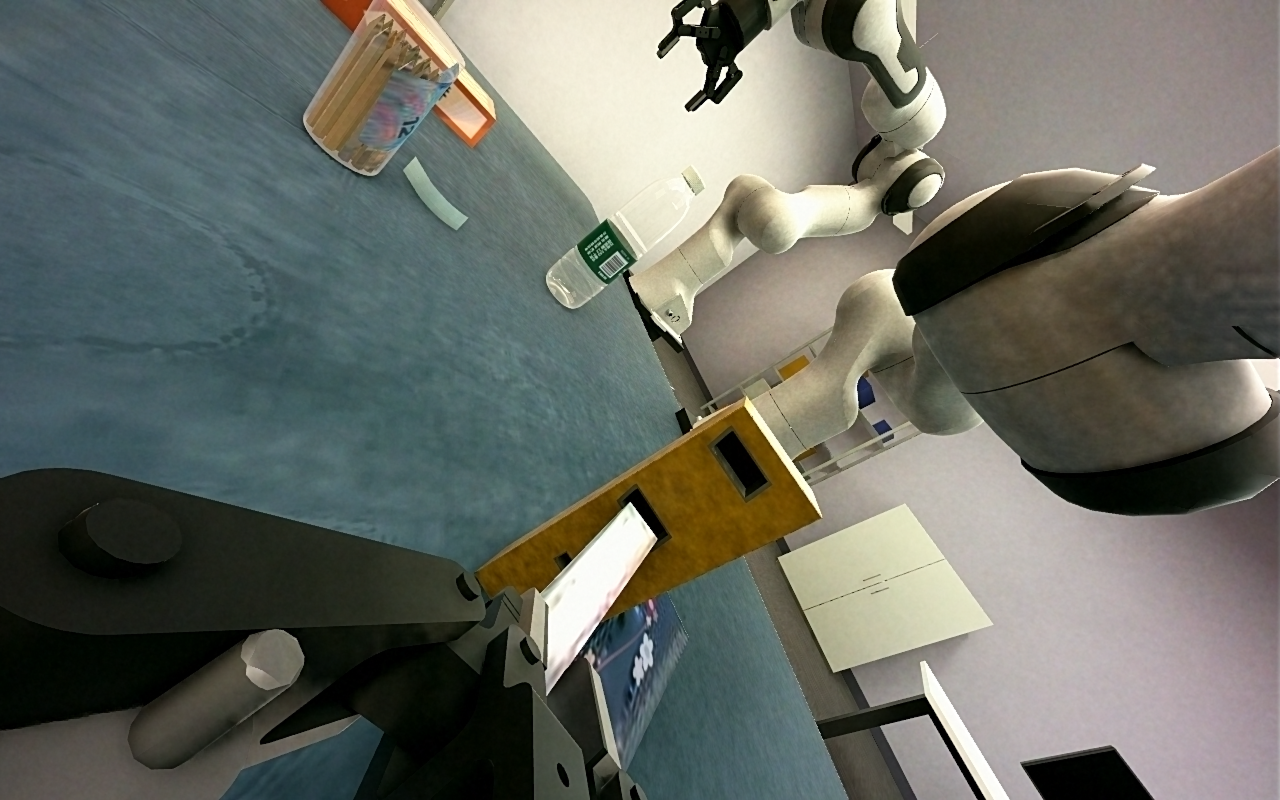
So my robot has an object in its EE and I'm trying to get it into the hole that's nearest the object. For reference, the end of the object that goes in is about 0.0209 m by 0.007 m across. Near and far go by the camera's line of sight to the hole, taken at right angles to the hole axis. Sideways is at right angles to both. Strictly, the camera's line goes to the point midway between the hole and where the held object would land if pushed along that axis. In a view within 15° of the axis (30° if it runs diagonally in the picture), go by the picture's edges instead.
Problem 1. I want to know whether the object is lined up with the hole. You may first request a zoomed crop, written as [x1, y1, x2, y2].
[450, 420, 700, 670]
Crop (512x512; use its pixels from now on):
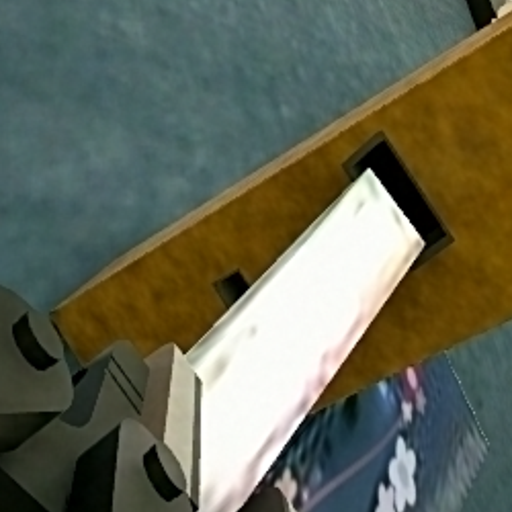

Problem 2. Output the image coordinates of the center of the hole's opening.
[396, 201]

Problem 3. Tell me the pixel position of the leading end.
[388, 210]

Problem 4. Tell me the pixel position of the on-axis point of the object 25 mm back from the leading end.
[316, 297]

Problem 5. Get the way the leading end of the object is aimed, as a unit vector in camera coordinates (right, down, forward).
[0.52, -0.39, 0.76]

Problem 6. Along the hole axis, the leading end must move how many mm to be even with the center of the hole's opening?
5 mm

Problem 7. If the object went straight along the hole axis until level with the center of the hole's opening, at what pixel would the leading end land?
[395, 199]

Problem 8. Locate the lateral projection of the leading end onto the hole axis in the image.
[389, 212]

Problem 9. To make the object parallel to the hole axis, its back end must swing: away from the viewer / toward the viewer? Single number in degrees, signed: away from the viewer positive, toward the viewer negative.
-22

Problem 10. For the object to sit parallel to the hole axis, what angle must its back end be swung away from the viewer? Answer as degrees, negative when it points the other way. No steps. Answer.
-22

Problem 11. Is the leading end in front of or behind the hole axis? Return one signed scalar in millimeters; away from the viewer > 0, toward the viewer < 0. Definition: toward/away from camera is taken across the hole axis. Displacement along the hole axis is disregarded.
0

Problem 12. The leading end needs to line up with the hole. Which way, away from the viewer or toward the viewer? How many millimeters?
0 mm

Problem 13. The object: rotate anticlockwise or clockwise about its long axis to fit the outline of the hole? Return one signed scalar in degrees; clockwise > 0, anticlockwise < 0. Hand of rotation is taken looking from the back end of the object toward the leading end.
-1

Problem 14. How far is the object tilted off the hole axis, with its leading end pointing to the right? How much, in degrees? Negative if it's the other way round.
5

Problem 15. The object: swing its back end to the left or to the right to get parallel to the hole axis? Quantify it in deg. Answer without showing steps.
5 degrees right
